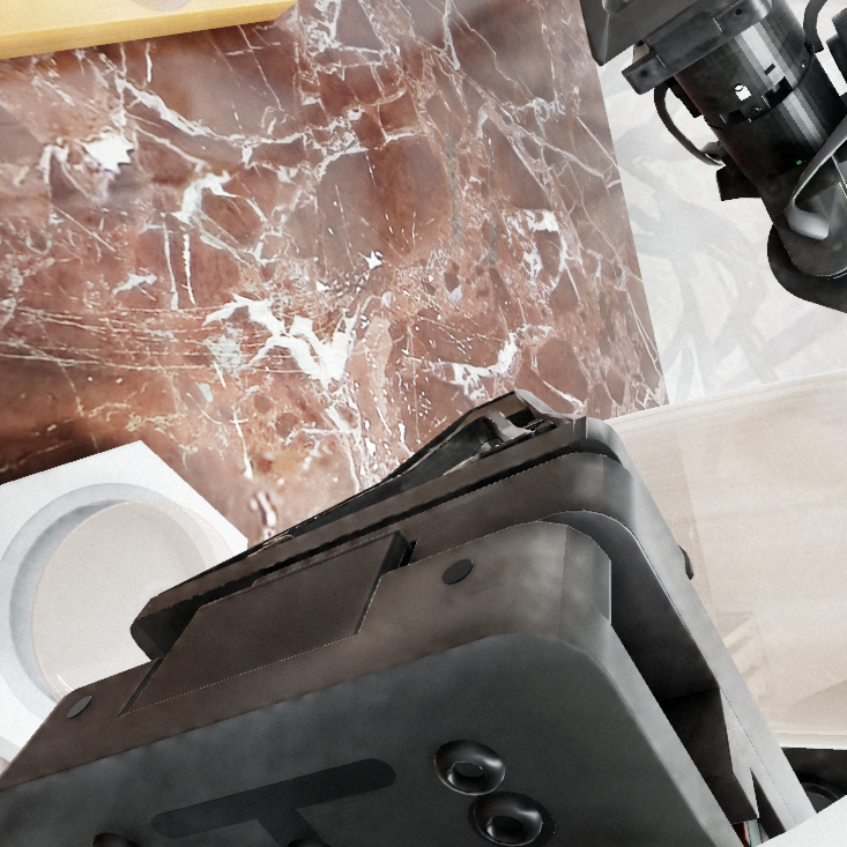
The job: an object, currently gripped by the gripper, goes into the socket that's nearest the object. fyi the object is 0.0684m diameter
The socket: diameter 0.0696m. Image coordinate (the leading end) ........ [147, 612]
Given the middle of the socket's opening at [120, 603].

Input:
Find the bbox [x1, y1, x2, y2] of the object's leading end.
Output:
[29, 499, 242, 733]
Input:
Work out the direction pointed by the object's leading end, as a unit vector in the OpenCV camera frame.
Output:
[-0.76, 0.20, 0.62]
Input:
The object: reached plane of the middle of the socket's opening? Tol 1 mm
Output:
No
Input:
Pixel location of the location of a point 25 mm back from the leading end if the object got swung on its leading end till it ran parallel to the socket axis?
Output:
[195, 606]
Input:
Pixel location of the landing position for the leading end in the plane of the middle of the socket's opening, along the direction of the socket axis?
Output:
[102, 617]
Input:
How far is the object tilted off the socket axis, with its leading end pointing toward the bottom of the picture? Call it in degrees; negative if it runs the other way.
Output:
-1
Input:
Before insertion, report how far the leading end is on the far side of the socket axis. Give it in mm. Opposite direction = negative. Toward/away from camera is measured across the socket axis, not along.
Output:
-6.1
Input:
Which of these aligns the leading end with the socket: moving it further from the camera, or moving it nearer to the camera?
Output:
Further
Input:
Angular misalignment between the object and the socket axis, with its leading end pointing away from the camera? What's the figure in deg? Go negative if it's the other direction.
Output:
1
